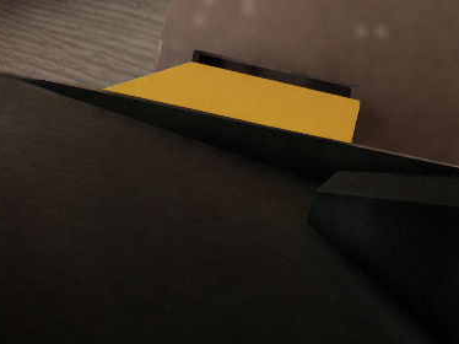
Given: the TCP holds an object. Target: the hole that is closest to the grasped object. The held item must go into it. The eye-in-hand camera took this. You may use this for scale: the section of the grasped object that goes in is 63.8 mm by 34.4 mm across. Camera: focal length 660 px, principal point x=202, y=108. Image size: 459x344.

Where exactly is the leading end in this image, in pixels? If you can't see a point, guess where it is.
x=243, y=229

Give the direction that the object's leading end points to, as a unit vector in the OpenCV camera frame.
[0.27, -0.15, 0.95]

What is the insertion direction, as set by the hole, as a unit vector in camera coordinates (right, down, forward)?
[0.07, -0.03, 1.00]

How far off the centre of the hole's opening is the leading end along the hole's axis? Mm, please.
Can't tell exactly from nearly end-on: about 8 to 24 mm. A look from the side would settle it.

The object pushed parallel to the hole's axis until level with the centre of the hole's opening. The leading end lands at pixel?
x=244, y=219

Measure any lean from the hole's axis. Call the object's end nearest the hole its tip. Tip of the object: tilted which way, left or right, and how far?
11.9° to the right

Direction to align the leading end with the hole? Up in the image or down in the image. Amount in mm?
Up, 1 mm

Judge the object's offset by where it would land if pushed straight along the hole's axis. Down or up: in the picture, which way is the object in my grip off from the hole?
down

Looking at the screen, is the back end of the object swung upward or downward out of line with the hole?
downward

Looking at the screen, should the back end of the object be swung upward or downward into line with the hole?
upward

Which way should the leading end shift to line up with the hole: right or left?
Right

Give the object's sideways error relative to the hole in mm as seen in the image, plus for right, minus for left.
-1 mm
